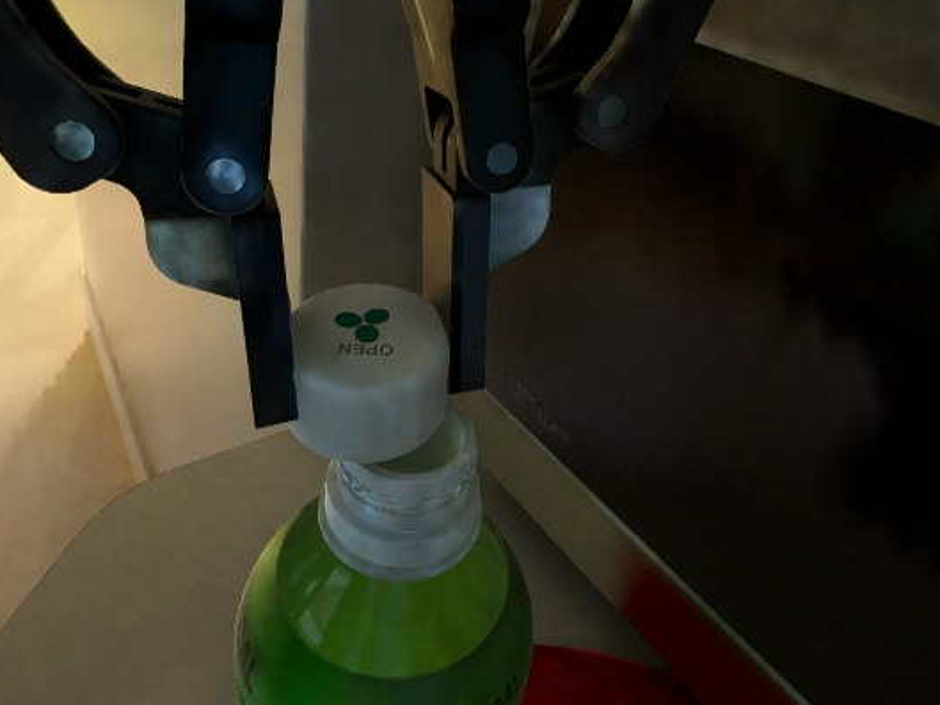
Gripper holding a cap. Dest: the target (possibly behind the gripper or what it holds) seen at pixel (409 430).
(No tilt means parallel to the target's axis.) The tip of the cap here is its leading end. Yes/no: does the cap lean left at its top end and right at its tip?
yes
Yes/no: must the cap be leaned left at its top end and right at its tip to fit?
no
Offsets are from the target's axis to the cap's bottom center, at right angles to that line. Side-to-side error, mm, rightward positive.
-8.6 mm
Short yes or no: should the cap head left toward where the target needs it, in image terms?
No
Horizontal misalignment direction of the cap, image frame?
left
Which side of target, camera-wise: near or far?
Far.
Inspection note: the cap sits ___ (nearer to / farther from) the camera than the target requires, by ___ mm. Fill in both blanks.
Farther from, 2.8 mm
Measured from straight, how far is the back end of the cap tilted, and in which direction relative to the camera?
3.2°, toward the camera
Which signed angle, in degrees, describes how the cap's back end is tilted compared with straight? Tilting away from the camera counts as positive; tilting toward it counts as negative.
-3.2°
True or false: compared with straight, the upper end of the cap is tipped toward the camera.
True
